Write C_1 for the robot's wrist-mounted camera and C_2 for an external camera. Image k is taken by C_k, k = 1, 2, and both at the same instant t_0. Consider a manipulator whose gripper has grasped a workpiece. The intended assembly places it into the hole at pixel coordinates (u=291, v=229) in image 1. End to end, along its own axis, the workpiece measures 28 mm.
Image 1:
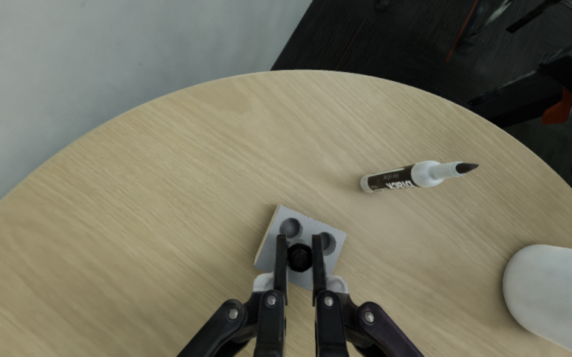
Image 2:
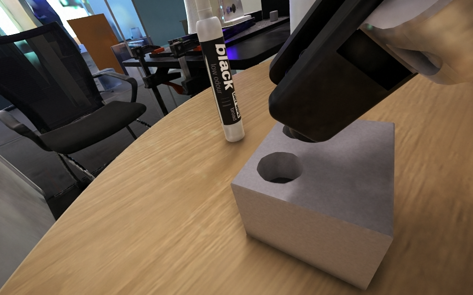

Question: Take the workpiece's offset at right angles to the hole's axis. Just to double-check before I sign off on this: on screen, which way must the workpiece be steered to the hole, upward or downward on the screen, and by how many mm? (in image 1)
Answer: Upward, 13 mm

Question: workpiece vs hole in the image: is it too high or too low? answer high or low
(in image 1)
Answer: low

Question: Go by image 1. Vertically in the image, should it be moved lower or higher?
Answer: Higher

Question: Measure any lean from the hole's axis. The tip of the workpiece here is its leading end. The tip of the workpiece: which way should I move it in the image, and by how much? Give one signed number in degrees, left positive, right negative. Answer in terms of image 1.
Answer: 7°

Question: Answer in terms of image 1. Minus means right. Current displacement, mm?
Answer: -4 mm

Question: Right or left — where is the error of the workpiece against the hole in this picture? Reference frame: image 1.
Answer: Right

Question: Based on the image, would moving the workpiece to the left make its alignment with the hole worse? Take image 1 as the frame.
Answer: No
